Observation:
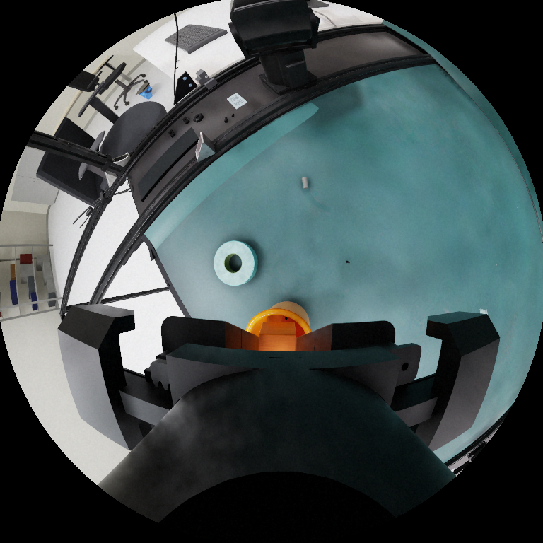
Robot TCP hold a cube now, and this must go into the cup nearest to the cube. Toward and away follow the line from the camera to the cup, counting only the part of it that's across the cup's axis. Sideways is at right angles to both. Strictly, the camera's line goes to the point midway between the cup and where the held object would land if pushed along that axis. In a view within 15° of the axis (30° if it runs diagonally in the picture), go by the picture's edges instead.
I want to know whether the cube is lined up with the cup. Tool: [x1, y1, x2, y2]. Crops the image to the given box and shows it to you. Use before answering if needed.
[240, 270, 370, 400]
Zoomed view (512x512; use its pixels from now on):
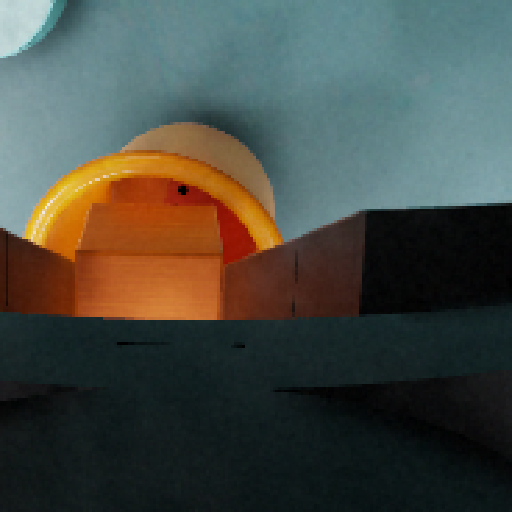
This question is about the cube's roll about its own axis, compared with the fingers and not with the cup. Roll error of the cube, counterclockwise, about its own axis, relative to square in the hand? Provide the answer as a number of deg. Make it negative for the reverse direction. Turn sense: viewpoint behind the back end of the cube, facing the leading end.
1
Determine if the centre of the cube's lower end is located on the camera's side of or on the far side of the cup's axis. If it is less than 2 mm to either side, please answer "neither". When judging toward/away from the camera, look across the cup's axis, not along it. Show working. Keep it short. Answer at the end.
Leading end at [151, 259], cup at [149, 287]
Gap along the axis ≈ 2.4 mm
Pushed straight in, it lands at [153, 255]
Its miss has a component of 31.0 px towards the camera
Scale that way ≈ 4.19 px/mm
Offset = 31.0 / 4.19 = 7.4 mm
Answer: camera's side
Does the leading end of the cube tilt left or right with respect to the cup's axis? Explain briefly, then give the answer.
Leading end at [151, 259]
20 mm back along its center line: [149, 303]
If it were straight, that would be at [130, 300]
The difference has a component of 18.0 px right
At about 5.46 px/mm, that's 18.0 / 5.46 = 3.3 mm
Its back end leans asin(3.3 / 20) = 9° that way, so its leading end points left
Answer: left
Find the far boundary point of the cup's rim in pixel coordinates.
[105, 374]
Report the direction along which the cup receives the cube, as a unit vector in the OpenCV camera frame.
[0.22, -0.06, 0.97]
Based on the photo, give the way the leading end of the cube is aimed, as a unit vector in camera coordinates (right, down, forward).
[0.06, -0.09, 0.99]
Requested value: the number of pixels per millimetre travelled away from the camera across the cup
4.1
